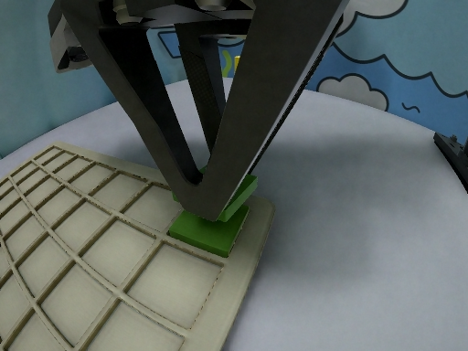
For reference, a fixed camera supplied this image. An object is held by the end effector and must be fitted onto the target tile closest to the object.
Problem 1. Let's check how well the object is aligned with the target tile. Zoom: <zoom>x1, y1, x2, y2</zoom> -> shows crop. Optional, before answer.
<zoom>130, 120, 280, 270</zoom>
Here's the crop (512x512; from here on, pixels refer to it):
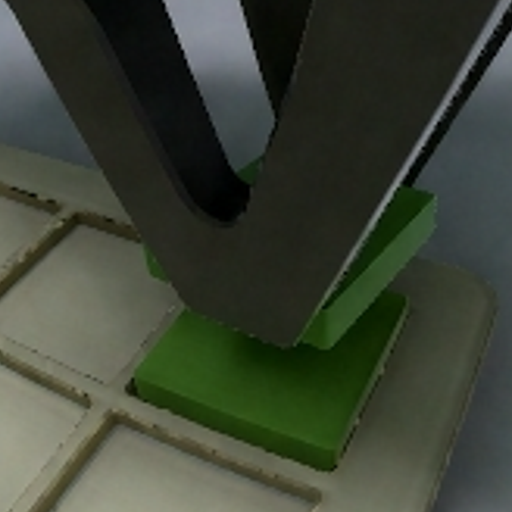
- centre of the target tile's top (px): (276, 335)
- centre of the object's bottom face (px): (295, 253)
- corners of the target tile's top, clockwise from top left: (233, 245), (411, 295), (334, 452), (128, 374)
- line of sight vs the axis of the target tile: 43°
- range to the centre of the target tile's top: 8.4 cm
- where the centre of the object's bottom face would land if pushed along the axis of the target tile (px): (296, 294)
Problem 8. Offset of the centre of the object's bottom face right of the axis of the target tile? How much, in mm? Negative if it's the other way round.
2.8
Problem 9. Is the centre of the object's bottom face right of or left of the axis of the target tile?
right
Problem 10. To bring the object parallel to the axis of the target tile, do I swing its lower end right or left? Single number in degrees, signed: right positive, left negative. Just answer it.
-2
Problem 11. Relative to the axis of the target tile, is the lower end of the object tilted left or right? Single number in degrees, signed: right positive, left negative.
2
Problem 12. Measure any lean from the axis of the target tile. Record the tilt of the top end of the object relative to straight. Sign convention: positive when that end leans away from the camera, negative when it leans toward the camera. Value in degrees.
5°
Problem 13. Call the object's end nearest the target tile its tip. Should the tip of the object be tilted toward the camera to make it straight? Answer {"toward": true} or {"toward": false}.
{"toward": false}
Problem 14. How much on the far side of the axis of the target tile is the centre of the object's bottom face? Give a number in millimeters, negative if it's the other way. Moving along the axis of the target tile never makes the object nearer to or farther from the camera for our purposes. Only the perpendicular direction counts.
6.8
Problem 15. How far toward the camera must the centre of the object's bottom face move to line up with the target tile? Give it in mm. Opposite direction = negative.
6.8
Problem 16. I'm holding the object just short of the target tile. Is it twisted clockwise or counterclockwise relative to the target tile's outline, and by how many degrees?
Clockwise, 9 degrees.
